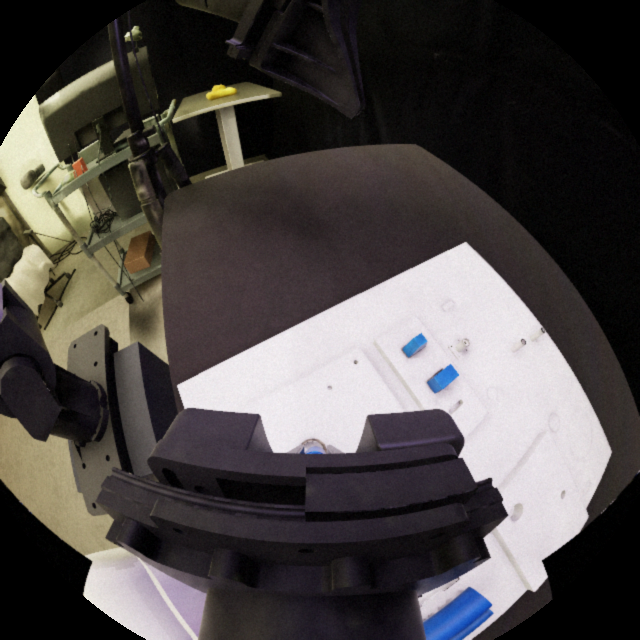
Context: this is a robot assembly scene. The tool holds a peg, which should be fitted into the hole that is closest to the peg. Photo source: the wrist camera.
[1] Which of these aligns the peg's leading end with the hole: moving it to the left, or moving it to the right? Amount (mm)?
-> Left, 2.2 mm

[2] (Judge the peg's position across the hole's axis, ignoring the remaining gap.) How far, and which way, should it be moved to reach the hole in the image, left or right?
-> 2.2 mm left

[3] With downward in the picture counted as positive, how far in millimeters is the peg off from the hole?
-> +3.1 mm

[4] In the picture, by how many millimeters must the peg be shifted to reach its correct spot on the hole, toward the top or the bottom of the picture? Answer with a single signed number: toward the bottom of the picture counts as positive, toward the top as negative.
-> -3.1 mm

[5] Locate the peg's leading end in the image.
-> (315, 456)

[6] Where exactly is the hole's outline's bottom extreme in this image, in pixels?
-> (312, 464)

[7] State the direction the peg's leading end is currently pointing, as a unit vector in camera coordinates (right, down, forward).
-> [-0.01, 0.43, 0.90]

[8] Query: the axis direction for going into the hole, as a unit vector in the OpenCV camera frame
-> [-0.01, 0.50, 0.87]

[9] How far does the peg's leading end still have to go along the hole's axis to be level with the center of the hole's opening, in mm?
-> Unclear when looking along the axis: probably 0 to 6 mm. A look from the side would settle it.

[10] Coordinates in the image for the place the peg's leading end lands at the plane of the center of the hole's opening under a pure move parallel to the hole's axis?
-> (315, 456)
